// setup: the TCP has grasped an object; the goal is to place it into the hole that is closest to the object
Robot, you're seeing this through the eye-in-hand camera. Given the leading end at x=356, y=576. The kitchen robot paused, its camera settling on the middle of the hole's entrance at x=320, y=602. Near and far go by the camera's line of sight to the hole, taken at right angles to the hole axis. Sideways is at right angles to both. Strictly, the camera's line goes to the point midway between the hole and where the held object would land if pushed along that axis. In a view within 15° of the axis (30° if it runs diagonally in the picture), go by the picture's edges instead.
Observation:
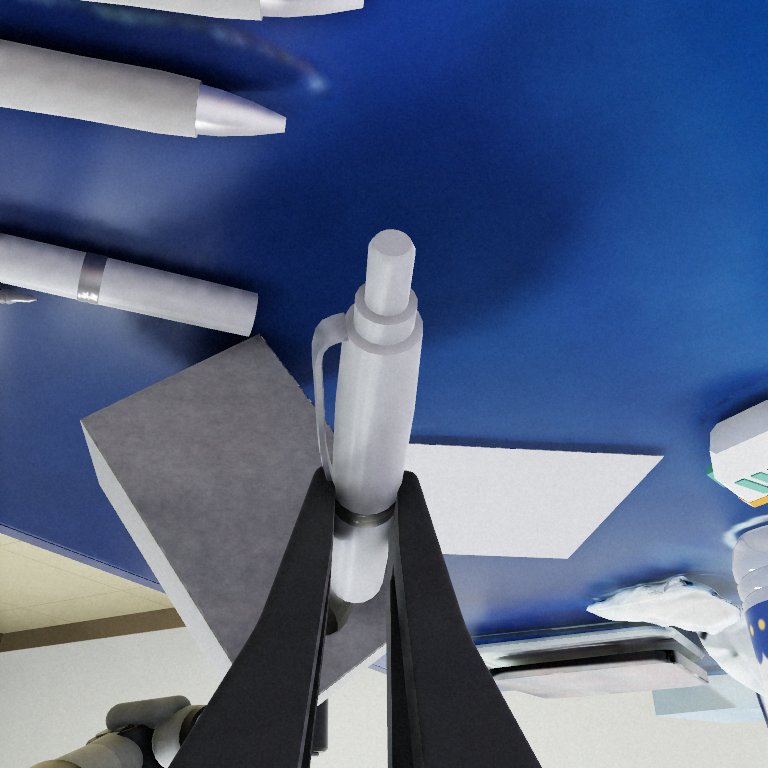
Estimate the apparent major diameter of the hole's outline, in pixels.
67 px

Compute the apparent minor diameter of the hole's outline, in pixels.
65 px

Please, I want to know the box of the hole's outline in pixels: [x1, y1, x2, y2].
[287, 570, 353, 635]

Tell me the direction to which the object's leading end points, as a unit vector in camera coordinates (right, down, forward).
[-0.06, 0.58, 0.81]

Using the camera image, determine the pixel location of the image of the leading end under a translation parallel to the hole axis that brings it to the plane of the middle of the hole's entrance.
x=341, y=602

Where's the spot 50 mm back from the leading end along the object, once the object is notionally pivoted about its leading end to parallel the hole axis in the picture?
x=409, y=482

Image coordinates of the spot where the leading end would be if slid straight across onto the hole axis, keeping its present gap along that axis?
x=333, y=576

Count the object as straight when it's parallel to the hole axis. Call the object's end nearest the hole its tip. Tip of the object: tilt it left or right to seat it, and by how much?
Left by 9°

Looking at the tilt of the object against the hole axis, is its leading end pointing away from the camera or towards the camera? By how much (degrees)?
Towards, 1°

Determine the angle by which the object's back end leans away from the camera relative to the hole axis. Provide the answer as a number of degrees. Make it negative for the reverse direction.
1

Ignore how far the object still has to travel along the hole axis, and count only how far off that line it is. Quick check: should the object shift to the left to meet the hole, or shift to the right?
It should shift to the left.

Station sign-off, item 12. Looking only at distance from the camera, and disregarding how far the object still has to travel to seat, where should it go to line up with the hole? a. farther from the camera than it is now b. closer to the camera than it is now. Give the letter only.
b

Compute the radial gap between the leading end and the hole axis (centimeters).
0.48 cm
